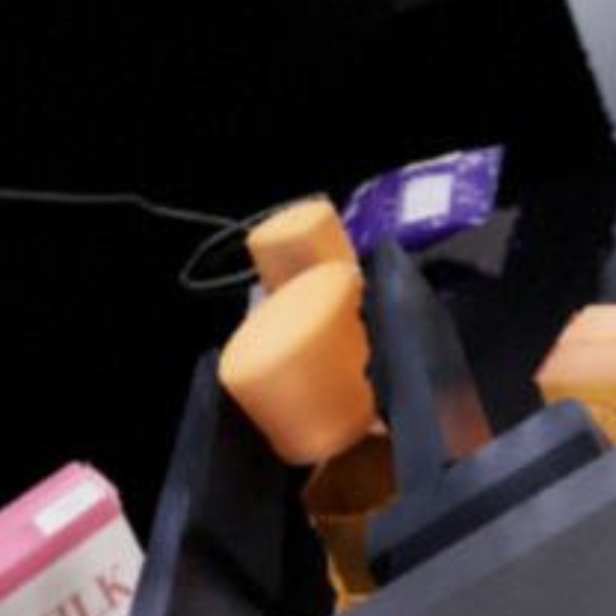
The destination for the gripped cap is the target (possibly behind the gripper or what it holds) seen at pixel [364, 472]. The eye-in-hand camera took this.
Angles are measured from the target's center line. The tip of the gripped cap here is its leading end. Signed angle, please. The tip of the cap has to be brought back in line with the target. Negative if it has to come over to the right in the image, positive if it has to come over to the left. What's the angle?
15.2°
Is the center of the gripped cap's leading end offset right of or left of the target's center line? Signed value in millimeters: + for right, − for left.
2.7
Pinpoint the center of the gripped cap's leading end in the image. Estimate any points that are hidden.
[348, 395]
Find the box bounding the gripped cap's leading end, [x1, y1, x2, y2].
[279, 332, 418, 465]
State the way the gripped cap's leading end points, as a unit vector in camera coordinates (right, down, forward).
[0.60, 0.78, 0.19]
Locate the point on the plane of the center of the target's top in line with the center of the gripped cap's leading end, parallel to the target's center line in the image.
[375, 458]
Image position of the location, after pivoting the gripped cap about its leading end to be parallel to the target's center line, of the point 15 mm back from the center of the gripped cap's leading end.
[316, 322]
